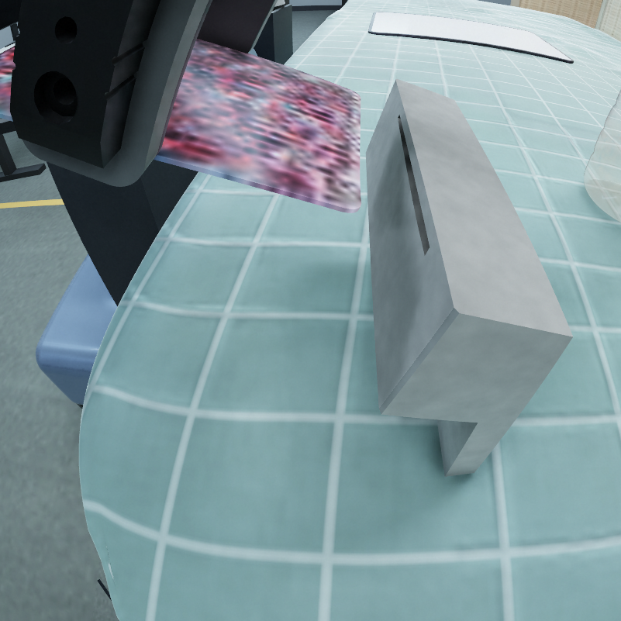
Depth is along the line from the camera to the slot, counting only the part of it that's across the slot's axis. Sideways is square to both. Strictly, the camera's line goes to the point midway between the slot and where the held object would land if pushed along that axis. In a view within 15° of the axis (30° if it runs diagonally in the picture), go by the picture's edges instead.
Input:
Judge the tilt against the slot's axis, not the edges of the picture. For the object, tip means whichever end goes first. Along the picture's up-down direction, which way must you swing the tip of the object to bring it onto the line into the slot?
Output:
Upward
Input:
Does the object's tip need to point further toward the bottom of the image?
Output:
No
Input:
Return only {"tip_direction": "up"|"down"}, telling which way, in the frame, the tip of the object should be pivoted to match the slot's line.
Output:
{"tip_direction": "up"}
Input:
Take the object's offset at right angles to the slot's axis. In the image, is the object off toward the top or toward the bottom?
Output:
Top
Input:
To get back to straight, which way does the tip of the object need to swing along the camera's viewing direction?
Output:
Toward the camera
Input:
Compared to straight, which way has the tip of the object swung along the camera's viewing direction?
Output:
Away from the camera
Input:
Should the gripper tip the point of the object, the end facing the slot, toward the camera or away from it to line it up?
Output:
Toward the camera
